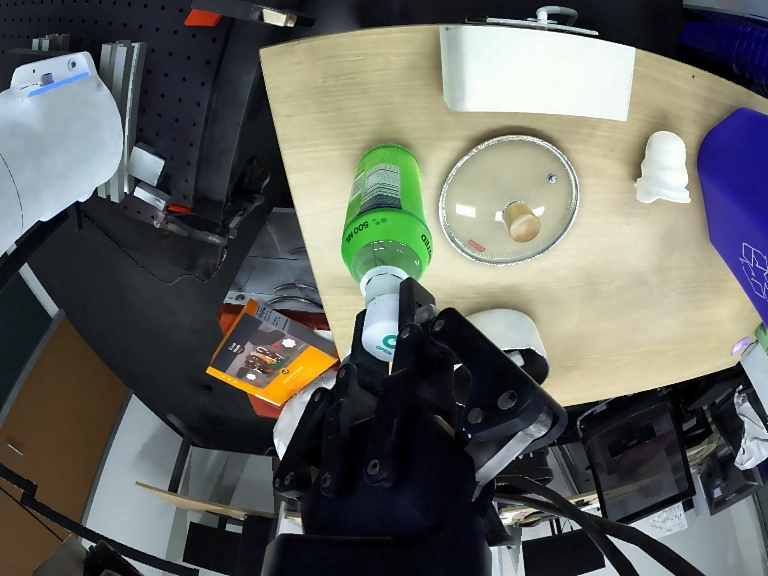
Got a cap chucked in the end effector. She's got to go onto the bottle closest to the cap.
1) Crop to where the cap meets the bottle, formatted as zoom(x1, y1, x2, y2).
zoom(340, 250, 480, 390)
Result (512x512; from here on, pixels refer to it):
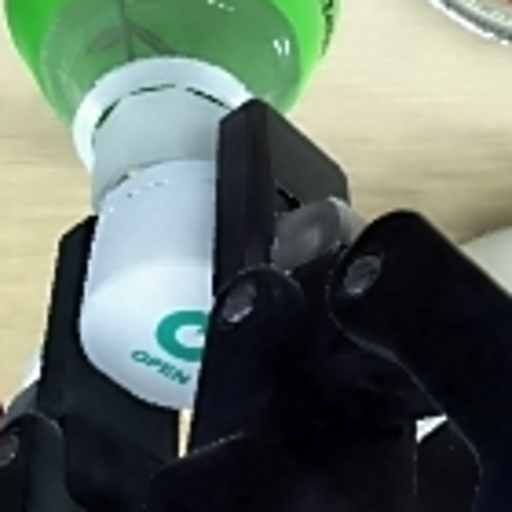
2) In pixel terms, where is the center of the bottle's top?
(167, 212)
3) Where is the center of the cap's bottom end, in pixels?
(197, 238)
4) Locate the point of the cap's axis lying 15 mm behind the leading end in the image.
(189, 311)
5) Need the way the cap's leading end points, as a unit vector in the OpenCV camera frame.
[0.09, -0.61, 0.79]
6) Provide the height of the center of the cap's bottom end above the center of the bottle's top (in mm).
15.0 mm
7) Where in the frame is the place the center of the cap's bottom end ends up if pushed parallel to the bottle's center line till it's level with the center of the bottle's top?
(197, 168)
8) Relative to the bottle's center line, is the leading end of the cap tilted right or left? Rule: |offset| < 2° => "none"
Right
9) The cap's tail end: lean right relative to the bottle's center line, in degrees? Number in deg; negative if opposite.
-4
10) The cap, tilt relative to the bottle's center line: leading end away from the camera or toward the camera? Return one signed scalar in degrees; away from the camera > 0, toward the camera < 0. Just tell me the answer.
5
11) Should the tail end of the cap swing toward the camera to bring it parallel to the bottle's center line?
No
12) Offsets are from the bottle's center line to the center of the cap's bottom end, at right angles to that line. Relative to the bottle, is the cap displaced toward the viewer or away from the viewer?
Toward the viewer
